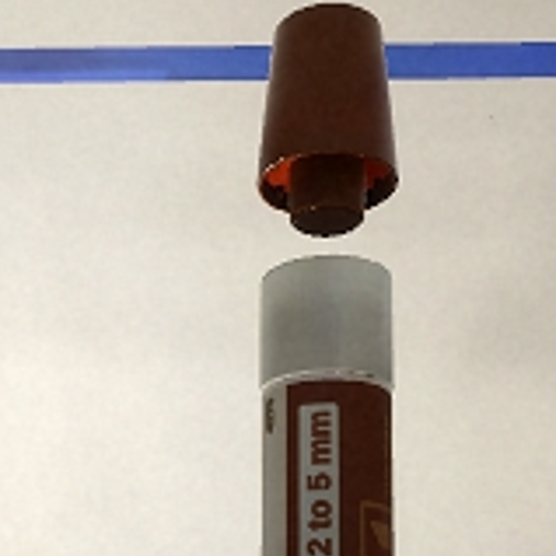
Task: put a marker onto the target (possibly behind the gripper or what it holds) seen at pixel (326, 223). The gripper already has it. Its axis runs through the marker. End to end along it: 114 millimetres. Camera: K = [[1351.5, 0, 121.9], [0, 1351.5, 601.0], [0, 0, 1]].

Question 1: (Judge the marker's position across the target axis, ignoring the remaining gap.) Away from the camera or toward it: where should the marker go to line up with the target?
Toward it

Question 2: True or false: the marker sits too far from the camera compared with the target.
True
